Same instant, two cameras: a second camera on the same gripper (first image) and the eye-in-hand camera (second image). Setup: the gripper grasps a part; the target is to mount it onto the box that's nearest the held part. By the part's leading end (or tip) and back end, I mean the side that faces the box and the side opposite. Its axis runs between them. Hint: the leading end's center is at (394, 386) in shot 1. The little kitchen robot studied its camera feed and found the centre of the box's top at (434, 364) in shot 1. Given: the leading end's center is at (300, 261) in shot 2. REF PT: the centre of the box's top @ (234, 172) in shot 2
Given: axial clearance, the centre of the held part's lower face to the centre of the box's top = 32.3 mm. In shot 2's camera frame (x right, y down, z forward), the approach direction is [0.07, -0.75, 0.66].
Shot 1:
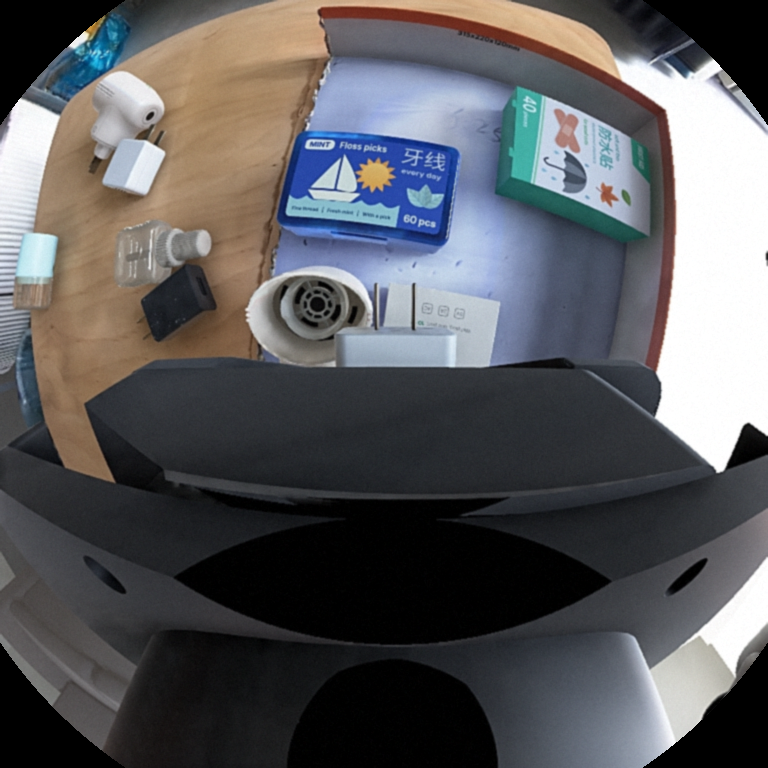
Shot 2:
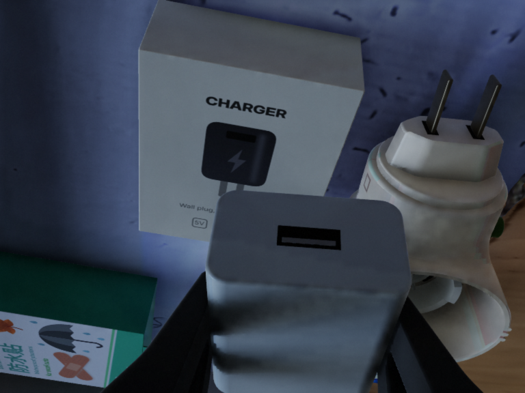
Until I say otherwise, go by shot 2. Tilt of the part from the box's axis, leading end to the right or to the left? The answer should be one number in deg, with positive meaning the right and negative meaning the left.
0
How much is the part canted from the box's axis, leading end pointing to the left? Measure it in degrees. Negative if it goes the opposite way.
0
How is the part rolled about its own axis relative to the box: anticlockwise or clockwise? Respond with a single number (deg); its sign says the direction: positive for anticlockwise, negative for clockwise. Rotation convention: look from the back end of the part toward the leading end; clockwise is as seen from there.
8
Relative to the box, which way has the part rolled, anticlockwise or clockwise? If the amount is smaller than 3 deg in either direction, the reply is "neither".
anticlockwise
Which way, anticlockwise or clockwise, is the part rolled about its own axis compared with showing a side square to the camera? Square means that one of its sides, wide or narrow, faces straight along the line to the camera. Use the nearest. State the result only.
clockwise
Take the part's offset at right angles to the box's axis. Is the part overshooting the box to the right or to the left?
right
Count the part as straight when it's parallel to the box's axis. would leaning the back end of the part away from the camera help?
yes
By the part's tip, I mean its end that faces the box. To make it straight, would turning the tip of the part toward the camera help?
Yes
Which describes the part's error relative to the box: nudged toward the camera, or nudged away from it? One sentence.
It's nudged toward the camera.
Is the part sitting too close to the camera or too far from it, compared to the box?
Too close
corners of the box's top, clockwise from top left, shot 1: (388, 281), (500, 301), (473, 438), (369, 425)
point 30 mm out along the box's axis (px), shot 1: (444, 376)
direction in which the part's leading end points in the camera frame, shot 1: [0.03, -0.27, 0.96]
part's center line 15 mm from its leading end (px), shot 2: (299, 314)
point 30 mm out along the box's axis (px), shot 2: (221, 256)
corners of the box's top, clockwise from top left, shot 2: (137, 47), (366, 90), (301, 257), (138, 231)
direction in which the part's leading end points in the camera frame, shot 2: [0.07, -0.71, 0.70]
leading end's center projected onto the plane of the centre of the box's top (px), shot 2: (303, 168)
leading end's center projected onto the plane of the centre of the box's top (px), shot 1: (394, 371)
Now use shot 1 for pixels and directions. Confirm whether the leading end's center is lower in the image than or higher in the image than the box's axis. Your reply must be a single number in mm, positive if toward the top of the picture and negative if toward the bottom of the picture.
-3.7
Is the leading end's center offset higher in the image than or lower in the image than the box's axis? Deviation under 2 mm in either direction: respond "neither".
lower
